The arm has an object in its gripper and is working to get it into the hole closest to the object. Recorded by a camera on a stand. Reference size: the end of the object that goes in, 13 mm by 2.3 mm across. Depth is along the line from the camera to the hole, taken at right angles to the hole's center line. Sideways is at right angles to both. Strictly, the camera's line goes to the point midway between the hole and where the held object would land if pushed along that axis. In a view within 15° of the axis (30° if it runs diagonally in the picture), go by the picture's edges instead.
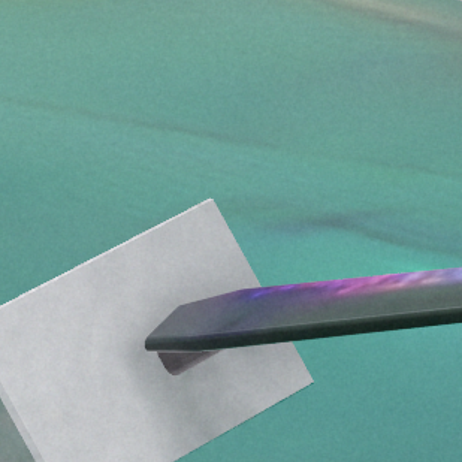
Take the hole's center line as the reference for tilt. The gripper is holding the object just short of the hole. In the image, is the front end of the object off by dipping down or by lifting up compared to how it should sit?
up
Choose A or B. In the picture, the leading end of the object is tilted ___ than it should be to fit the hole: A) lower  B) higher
B
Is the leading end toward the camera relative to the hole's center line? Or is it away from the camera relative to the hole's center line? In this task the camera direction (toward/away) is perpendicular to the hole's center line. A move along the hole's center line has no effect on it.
toward
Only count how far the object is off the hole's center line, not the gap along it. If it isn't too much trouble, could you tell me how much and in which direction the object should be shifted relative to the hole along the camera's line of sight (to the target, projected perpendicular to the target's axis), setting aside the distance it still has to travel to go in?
9.8 mm away from the camera
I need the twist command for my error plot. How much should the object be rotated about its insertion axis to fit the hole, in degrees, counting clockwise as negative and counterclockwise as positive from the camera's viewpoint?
-10°
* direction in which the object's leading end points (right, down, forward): [-0.82, 0.08, 0.56]
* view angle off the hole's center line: 49°
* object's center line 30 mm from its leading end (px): [382, 304]
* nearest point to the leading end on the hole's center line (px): [227, 325]
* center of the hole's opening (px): [199, 341]
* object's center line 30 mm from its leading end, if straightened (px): [338, 229]
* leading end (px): [165, 327]
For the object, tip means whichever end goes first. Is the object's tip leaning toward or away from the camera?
It's leaning toward the camera.
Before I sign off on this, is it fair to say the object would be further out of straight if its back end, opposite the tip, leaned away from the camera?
Yes
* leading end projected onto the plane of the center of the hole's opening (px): [136, 343]
